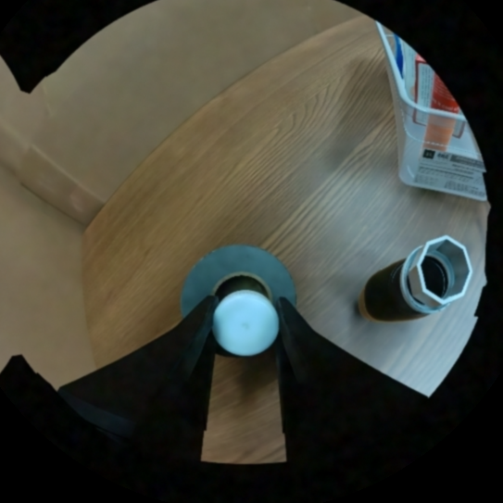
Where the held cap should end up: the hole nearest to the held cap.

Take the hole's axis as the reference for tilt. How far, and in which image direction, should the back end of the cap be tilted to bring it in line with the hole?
14° to the right
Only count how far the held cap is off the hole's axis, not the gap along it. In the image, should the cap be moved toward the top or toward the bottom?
Top
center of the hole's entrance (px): [241, 303]
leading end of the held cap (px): [245, 319]
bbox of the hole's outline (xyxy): [213, 275, 269, 330]
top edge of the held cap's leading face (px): [245, 290]
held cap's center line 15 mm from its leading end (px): [245, 326]
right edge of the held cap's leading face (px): [276, 318]
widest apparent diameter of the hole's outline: 57 px
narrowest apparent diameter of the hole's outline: 54 px
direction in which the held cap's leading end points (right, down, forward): [0.00, 0.31, 0.95]
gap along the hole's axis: 10.8 mm
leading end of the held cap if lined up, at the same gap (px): [246, 306]
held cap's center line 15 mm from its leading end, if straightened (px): [253, 326]
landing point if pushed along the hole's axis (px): [240, 315]
